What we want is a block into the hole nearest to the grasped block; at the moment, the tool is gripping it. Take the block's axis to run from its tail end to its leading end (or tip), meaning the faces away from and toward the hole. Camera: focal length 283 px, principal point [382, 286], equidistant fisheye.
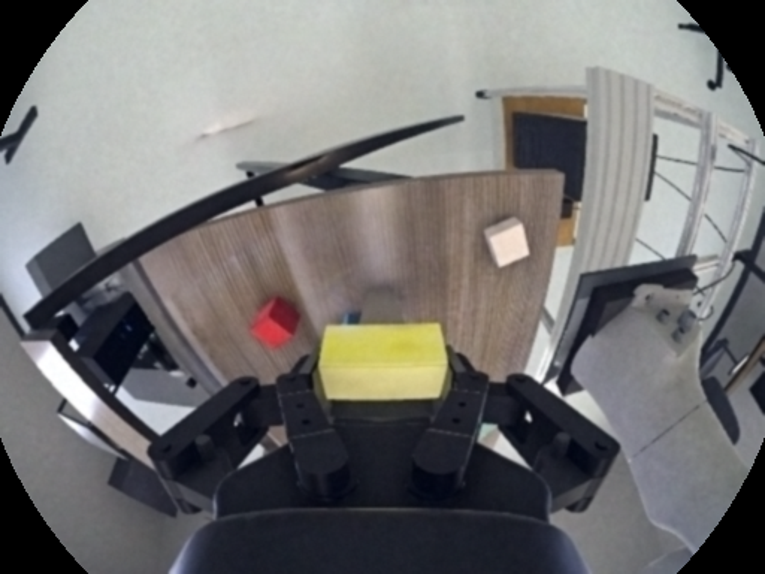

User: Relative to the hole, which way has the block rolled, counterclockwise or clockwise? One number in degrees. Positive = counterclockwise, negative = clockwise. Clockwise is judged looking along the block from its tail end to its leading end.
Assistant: -0.3
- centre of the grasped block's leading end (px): [382, 379]
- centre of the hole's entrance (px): [382, 392]
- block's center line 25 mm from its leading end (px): [381, 349]
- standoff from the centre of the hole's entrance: 10 mm
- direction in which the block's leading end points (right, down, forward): [0.02, 0.82, 0.57]
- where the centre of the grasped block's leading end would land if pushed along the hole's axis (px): [382, 389]

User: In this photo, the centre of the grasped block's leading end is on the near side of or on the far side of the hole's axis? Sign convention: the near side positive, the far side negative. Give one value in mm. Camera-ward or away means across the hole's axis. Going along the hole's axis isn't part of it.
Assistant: -2
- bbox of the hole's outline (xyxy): [323, 368, 441, 415]
